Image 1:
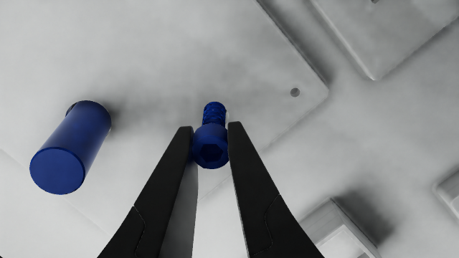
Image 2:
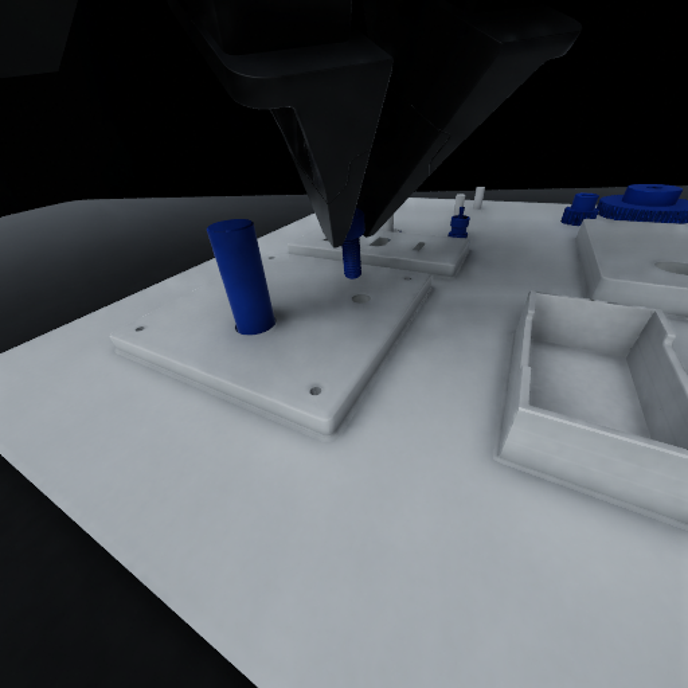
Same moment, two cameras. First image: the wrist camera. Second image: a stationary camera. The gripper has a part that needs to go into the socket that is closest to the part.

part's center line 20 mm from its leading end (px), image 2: [349, 233]
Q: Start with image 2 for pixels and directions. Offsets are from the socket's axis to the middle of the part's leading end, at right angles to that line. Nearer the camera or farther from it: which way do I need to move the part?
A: Nearer the camera.
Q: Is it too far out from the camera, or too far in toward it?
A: Too far out from the camera, 5.2 mm.
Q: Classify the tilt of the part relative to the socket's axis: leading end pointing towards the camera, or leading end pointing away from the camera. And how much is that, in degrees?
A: away, 10 degrees
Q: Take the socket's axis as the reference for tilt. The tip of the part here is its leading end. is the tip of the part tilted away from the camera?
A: yes
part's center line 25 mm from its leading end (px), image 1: [211, 147]
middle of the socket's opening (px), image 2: [361, 298]
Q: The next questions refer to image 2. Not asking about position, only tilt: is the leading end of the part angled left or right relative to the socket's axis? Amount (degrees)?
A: right, 1 degree
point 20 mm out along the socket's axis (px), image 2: [360, 256]
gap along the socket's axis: 10.0 mm
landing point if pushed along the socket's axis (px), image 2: [353, 293]
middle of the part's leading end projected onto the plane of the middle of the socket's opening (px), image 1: [213, 101]
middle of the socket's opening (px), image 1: [217, 116]
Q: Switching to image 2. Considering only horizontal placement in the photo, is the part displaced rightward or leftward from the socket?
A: It's displaced leftward.
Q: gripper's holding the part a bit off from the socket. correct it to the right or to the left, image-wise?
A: to the right
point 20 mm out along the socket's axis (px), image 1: [220, 136]
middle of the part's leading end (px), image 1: [214, 110]
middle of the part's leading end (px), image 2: [352, 274]
